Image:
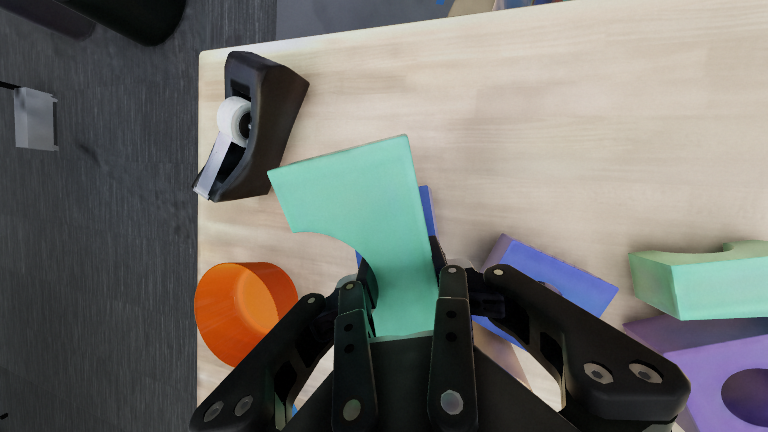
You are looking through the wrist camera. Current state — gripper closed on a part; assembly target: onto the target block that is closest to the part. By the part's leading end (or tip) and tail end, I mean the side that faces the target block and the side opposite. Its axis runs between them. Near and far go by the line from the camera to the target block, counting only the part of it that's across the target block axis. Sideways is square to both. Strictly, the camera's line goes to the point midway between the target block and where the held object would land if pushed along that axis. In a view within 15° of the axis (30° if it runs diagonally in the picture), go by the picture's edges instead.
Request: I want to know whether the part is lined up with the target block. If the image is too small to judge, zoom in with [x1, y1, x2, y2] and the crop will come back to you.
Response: [190, 62, 560, 432]
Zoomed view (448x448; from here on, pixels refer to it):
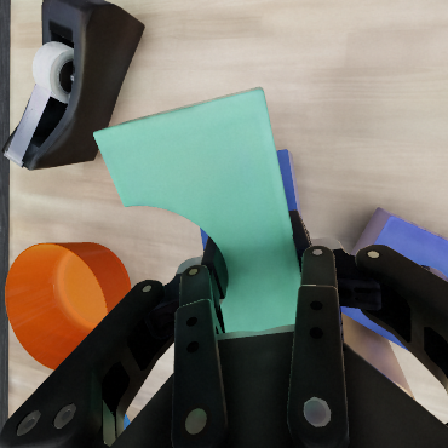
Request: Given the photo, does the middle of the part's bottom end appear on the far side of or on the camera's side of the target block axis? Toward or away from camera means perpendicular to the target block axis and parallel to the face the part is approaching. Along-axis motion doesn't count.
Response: far side
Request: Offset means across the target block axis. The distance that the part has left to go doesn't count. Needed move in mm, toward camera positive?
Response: 4.7 mm
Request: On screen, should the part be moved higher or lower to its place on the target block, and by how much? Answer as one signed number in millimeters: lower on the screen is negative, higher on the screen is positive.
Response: +5.1 mm
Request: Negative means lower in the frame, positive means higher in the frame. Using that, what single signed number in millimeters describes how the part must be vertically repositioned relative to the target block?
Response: +5.1 mm
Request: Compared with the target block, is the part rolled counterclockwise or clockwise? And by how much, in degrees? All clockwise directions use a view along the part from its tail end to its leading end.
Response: counterclockwise, 1°
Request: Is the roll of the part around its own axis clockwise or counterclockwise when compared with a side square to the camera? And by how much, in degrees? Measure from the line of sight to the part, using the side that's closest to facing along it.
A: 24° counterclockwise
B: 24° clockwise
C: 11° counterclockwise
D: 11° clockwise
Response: A
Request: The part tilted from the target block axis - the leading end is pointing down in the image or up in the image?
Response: up
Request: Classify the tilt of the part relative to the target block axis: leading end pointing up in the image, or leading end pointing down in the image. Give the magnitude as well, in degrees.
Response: up, 21°
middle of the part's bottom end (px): [228, 226]
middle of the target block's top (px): [243, 208]
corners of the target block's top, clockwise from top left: [189, 166], [288, 147], [304, 254], [204, 261]
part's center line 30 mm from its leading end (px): [223, 255]
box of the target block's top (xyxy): [189, 147, 304, 261]
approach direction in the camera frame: [0.28, -0.06, 0.96]
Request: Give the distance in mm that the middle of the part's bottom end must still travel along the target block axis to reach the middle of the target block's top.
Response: Hard to tell at this size: probably 15 to 36 mm. A closer look would settle it.
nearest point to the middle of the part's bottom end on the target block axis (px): [230, 215]
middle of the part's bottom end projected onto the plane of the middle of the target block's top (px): [242, 217]
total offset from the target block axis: 6.9 mm
